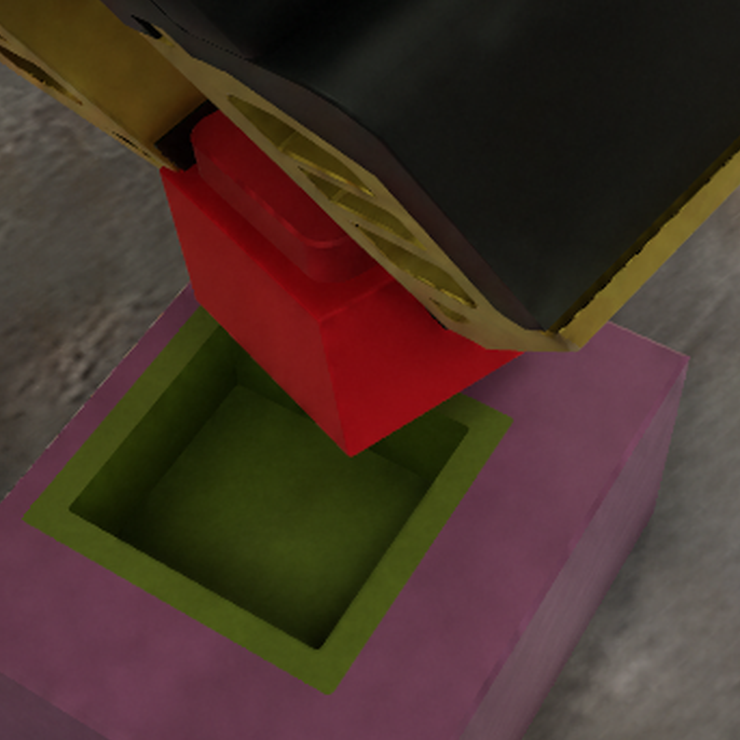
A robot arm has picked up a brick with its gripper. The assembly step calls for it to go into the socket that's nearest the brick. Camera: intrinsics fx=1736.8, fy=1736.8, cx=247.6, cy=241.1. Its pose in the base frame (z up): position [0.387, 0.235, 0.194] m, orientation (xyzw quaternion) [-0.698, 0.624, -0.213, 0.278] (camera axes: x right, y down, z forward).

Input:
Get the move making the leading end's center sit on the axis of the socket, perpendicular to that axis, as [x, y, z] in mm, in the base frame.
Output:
[-13.4, 11.8, 0.0]

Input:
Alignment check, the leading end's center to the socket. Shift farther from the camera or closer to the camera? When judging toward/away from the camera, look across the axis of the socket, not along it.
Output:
Closer

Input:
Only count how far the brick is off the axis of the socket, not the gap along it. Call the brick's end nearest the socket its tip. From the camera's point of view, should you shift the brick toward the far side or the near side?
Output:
The near side

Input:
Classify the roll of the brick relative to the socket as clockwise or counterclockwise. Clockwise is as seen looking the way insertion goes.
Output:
Clockwise

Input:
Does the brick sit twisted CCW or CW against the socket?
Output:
It sits twisted 24° CW.

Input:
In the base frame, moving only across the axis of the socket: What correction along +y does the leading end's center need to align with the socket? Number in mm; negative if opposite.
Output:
11.8

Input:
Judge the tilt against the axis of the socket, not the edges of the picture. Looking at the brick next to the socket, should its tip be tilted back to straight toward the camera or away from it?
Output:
Its tip should be tilted back away from the camera.

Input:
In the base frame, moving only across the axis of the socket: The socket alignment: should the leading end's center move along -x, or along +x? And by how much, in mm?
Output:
13.4 mm -x

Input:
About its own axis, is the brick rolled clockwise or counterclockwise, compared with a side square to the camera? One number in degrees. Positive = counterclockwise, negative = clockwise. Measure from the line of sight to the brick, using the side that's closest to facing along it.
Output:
28

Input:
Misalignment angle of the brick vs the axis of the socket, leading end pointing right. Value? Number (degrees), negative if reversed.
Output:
8

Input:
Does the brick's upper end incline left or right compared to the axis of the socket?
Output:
Left

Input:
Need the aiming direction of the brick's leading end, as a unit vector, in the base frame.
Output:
[-0.13, -0.16, -0.98]

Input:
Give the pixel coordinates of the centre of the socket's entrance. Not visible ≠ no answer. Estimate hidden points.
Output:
[271, 468]

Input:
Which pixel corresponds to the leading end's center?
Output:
[389, 304]

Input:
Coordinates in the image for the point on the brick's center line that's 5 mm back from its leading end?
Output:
[382, 270]

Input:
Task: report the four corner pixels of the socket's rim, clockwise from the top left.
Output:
[230, 311], [470, 427], [318, 651], [66, 509]

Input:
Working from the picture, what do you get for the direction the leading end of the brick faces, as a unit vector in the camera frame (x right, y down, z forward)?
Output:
[0.19, 0.75, 0.64]

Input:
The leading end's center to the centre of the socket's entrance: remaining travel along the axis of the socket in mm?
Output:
13.6 mm

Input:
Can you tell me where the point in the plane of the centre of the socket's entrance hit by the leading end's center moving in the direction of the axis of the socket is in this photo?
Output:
[387, 378]

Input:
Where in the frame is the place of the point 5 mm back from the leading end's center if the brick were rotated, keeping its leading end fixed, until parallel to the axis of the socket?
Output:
[389, 274]
